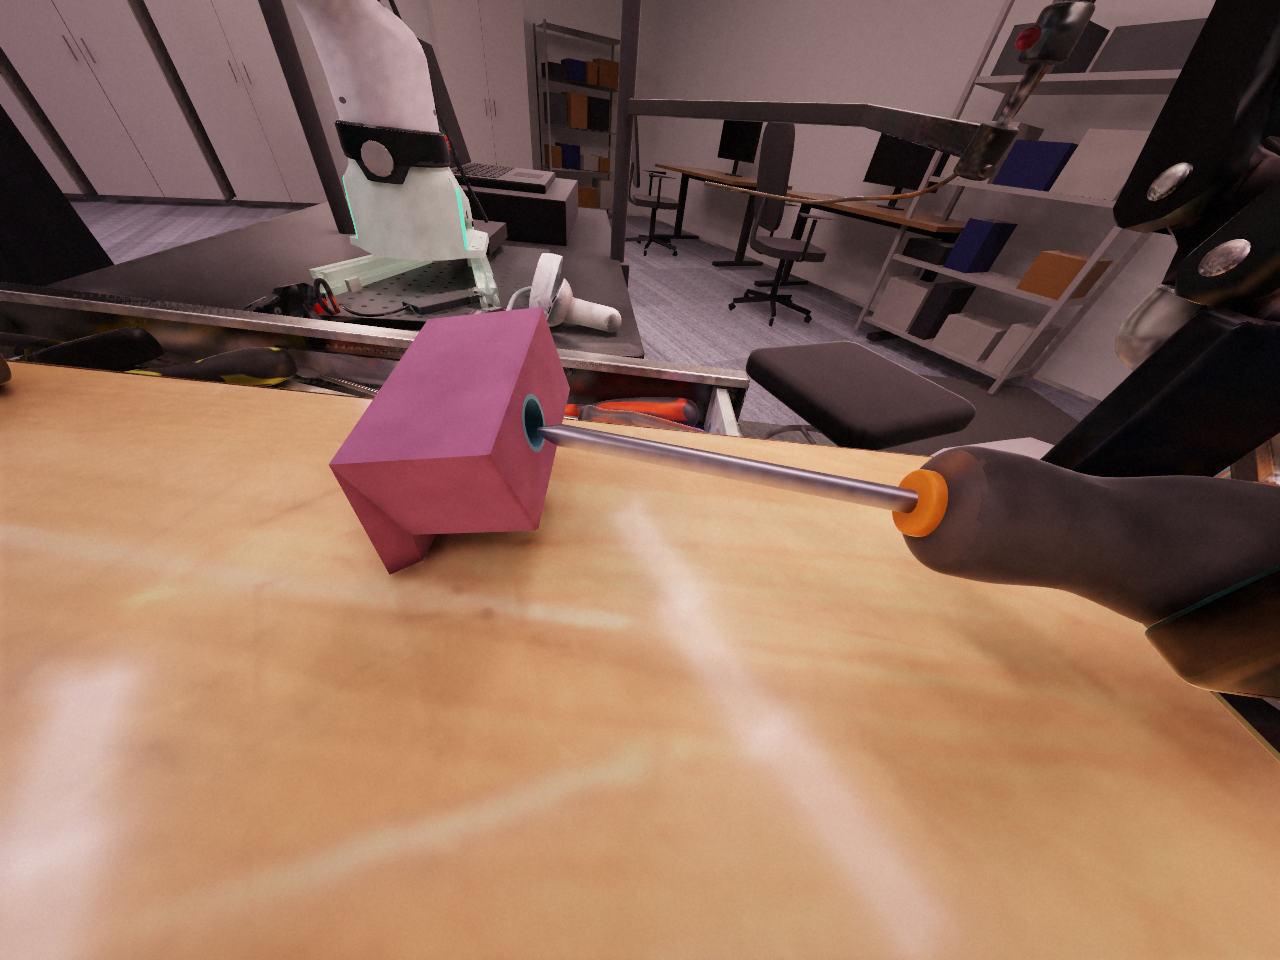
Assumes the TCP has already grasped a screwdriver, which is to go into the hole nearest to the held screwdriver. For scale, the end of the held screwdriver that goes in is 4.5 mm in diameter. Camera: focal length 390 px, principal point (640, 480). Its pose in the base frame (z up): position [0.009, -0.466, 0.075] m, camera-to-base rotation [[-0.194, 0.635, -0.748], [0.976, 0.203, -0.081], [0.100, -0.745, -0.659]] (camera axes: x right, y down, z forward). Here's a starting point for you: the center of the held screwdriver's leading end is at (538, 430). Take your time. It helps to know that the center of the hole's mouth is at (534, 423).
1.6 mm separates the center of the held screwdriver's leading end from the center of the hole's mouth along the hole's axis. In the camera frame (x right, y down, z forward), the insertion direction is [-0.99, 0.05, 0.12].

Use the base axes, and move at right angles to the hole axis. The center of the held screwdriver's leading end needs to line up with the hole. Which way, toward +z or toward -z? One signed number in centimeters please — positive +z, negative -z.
-0.01
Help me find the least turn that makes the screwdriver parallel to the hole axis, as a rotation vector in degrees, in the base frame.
[12, 0, 8]
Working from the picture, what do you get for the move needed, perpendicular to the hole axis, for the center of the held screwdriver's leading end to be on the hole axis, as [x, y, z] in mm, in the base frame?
[-3.0, -0.4, -0.1]
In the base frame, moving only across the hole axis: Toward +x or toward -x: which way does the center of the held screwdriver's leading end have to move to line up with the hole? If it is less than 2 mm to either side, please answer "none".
-x
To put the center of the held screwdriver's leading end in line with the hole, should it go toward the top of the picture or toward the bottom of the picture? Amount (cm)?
0.15 cm up
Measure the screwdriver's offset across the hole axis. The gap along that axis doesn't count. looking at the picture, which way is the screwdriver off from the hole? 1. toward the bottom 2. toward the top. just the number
1
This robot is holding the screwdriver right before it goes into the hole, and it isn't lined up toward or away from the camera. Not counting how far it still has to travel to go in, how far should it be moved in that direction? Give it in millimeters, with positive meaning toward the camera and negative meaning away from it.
-2.6 mm
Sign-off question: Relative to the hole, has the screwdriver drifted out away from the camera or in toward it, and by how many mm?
In toward the camera, 2.6 mm
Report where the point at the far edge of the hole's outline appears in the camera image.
(543, 422)
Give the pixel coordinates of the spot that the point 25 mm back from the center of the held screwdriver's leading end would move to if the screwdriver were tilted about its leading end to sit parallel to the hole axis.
(666, 422)
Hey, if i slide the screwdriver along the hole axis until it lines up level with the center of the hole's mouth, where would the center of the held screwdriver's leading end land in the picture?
(530, 431)
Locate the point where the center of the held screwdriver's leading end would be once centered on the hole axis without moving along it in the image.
(542, 422)
